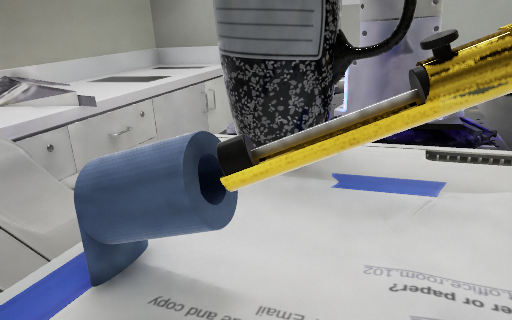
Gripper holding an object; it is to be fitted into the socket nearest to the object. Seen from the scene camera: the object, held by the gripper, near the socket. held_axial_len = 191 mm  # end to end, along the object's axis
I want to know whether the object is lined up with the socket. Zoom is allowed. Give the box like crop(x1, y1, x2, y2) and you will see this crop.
crop(140, 40, 400, 300)
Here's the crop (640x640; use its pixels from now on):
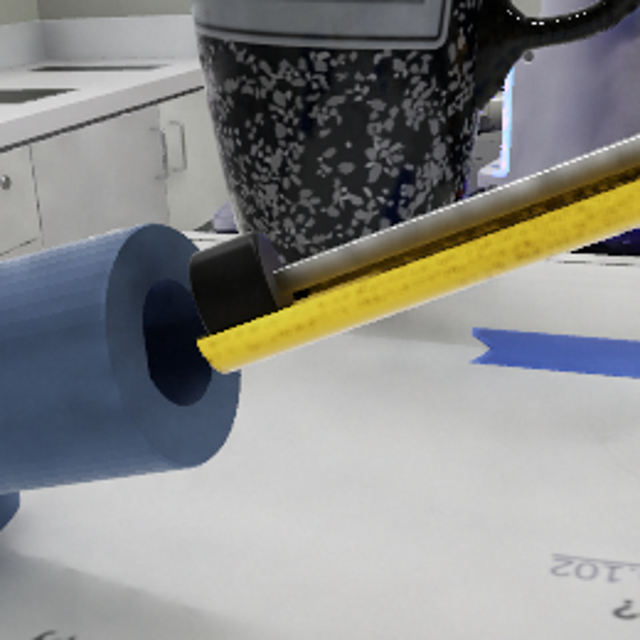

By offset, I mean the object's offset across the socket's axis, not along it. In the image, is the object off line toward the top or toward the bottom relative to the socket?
Toward the top

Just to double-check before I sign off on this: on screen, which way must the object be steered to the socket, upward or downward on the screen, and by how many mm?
Downward, 3 mm

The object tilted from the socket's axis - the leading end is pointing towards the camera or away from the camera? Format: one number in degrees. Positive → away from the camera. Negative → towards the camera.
-13

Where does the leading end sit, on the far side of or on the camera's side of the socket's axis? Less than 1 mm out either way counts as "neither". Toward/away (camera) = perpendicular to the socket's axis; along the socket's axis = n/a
Camera's side

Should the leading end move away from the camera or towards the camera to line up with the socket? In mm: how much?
2 mm away

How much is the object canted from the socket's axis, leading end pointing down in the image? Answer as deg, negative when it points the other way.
+8
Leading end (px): [206, 317]
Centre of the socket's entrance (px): [179, 343]
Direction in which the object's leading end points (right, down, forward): [-0.92, 0.34, 0.21]
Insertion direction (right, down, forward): [-0.88, 0.19, 0.43]
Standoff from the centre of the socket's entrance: 6 mm
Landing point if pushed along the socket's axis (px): [169, 324]
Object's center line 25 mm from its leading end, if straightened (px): [370, 283]
